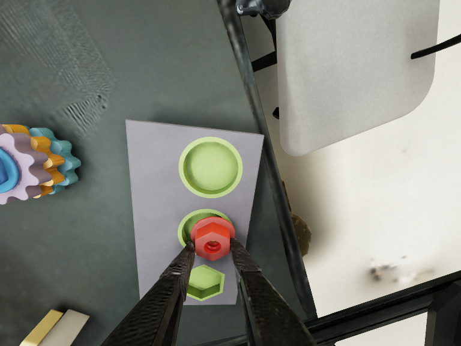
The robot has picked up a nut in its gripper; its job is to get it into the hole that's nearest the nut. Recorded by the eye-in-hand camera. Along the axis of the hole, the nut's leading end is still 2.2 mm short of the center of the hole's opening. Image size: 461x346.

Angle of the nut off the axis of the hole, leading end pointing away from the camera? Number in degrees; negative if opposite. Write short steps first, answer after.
Leading end at [213, 233]
10 mm back along its center line: [212, 244]
If it were straight, that would be at [212, 243]
The difference has a component of 1.0 px further from the camera
At about 1.14 px/mm, that's 1.0 / 1.14 = 0.9 mm
Its tail end leans asin(0.9 / 10) = 5° that way, so its leading end points nearer to the camera
=> -5
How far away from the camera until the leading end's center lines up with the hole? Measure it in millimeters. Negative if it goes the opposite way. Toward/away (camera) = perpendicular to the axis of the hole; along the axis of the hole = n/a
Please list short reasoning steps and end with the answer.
Leading end at [213, 233], hole at [206, 233]
Gap along the axis ≈ 2.2 mm
Pushed straight in, it lands at [213, 232]
Its miss has a component of 1.8 px nearer to the camera
Scale that way ≈ 1.05 px/mm
Offset = 1.8 / 1.05 = 1.7 mm
=> 1.7
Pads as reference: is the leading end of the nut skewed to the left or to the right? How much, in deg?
0°
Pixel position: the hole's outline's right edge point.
[230, 234]
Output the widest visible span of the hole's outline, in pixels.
48 px
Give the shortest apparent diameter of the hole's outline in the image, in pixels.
40 px
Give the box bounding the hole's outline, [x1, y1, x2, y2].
[181, 212, 230, 252]
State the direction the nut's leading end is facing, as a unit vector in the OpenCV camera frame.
[-0.07, -0.37, 0.93]
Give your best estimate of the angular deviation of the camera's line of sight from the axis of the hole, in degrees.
39°
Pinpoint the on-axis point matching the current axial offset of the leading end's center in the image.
[206, 235]
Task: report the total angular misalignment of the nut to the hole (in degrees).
5°
